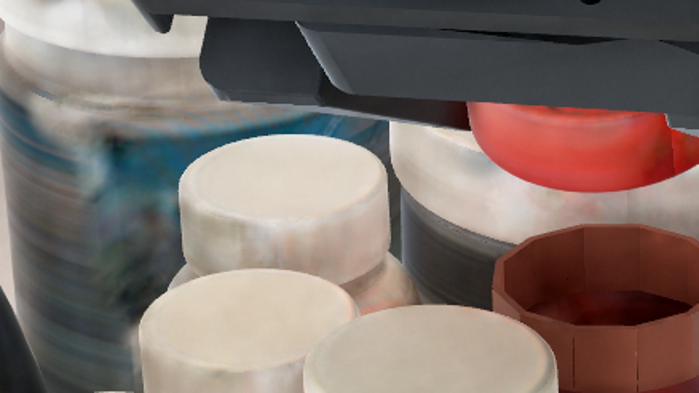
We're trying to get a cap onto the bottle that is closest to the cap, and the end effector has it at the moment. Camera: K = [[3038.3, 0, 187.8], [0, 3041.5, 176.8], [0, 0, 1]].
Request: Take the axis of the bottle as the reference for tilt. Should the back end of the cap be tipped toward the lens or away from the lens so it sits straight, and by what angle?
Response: Away from the lens, 14°

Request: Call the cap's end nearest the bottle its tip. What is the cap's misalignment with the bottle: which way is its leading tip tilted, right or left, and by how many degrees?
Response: Right, 4 degrees

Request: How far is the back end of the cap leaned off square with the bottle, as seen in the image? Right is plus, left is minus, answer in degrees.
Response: -4°

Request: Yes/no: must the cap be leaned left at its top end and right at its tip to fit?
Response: no
